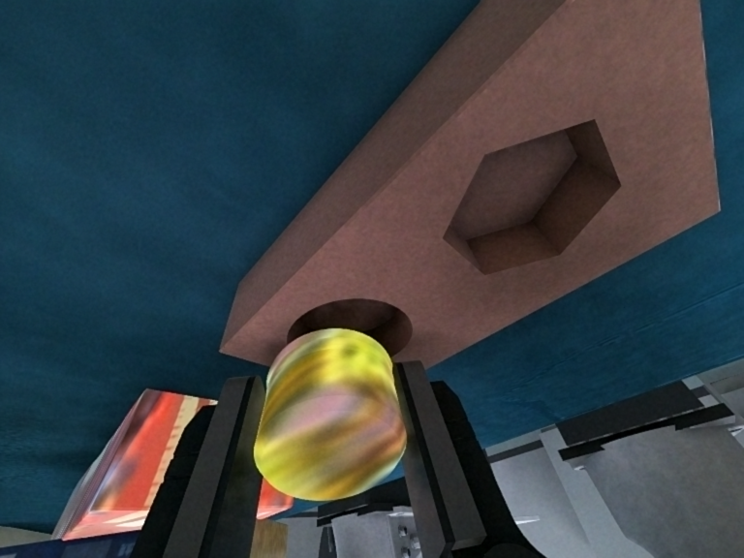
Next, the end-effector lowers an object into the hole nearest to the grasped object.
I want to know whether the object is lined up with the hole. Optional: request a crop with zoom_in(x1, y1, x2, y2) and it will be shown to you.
zoom_in(230, 220, 520, 510)
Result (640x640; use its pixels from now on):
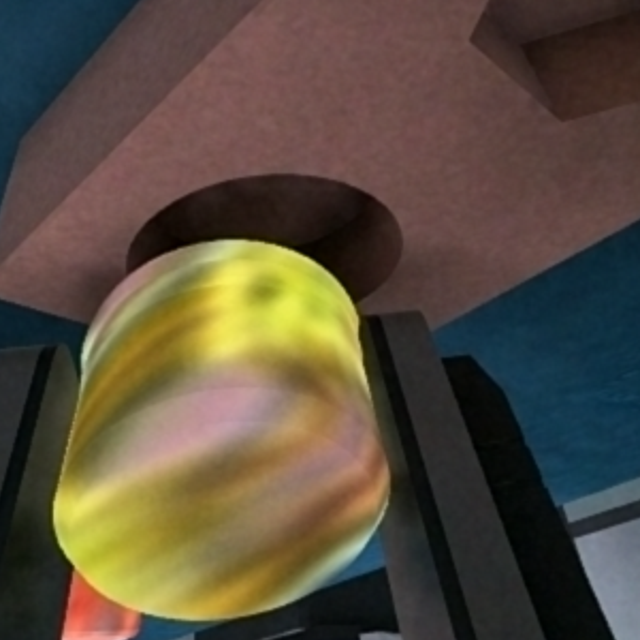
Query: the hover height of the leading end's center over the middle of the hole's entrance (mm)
8.9
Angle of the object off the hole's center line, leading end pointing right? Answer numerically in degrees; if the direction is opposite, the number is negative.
0
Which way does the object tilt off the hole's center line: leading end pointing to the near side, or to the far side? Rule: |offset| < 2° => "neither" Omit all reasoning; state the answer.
far side
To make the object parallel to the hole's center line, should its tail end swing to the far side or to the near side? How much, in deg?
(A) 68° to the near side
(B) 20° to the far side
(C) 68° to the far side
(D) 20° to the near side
B
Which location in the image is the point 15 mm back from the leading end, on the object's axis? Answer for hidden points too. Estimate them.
[224, 451]
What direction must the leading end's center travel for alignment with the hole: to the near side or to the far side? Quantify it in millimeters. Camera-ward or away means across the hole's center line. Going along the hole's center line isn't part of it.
5.5 mm to the near side
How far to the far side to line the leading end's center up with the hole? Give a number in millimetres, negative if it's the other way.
-5.5
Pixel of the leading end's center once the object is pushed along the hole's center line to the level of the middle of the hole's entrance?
[224, 289]
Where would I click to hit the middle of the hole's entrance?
[266, 264]
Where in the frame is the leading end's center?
[224, 349]
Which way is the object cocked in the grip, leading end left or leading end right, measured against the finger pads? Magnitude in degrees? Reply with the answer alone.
1° right
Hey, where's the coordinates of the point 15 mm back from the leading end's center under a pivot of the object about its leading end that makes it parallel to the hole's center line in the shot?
[225, 476]
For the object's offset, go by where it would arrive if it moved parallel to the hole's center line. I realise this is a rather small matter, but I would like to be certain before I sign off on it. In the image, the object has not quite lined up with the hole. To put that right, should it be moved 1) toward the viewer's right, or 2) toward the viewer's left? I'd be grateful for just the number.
1
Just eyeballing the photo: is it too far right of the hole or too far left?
It's too far left.
